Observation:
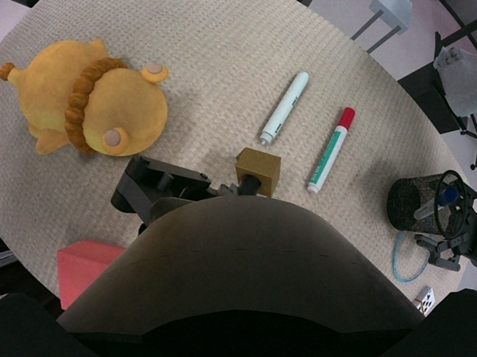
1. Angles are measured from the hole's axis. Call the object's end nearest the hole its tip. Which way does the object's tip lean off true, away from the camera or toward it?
Away
